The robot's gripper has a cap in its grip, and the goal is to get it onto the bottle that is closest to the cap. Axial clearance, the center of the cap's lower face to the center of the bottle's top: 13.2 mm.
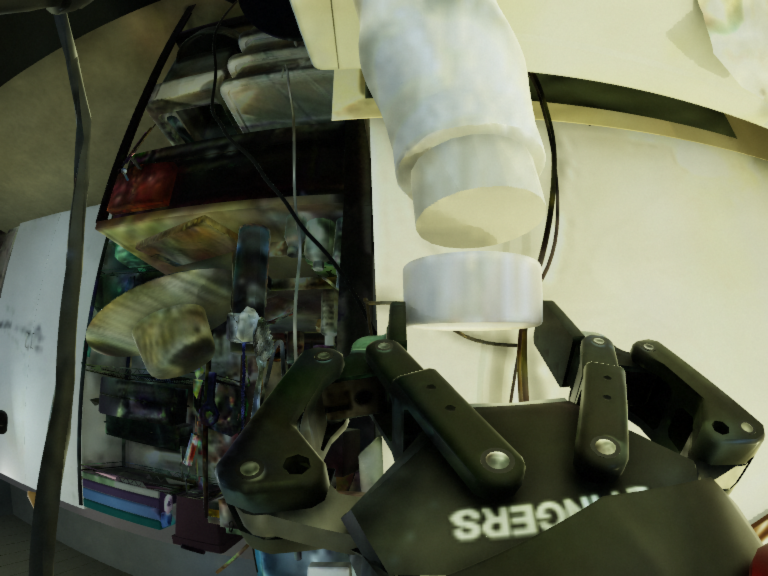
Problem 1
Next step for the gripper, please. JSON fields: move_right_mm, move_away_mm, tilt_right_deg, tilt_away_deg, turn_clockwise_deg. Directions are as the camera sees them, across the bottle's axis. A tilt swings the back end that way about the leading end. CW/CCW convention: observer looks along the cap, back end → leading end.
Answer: {"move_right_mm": 7.5, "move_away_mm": -16.6, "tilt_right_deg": 6, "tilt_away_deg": -7, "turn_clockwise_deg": 0}
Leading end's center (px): (472, 267)
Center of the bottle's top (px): (482, 221)
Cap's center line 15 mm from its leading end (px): (472, 300)
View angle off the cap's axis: 78°
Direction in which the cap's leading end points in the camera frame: [0.01, -0.99, 0.16]
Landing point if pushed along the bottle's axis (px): (468, 240)
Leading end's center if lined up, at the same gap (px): (487, 251)
